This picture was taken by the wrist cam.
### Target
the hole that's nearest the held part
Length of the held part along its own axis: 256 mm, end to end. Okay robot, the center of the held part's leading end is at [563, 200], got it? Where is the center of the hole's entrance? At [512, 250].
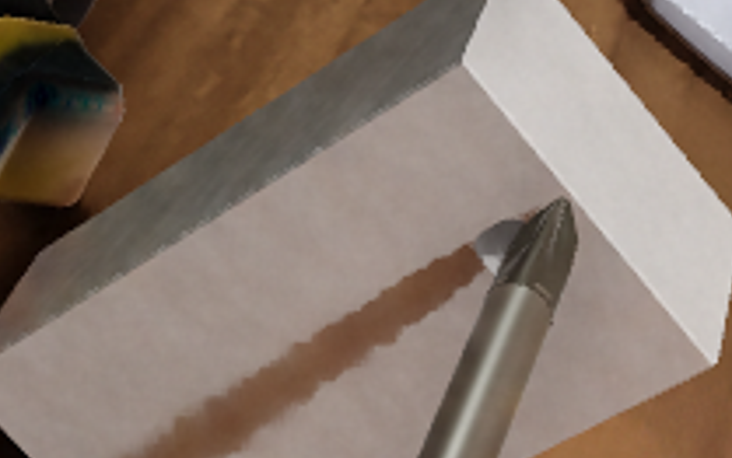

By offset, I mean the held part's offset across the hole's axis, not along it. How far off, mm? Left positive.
-3.0 mm

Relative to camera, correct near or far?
Far

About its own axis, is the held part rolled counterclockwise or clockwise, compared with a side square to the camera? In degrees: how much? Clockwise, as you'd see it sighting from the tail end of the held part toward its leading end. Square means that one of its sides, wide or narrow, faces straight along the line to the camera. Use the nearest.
Clockwise, 32°

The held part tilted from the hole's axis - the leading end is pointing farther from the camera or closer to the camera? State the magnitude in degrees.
Closer, 10°

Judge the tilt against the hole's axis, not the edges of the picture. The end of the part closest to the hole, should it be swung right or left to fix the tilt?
It should be swung left.

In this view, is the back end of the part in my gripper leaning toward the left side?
Yes

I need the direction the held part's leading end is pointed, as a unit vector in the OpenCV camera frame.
[0.35, -0.59, 0.73]

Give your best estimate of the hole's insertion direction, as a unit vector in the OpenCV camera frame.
[0.27, -0.48, 0.84]

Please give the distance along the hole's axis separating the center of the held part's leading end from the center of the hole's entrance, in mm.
1.0 mm

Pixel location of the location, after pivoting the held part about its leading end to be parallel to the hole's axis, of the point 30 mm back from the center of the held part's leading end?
[501, 396]

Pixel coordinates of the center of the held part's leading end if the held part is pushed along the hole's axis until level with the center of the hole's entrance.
[565, 194]
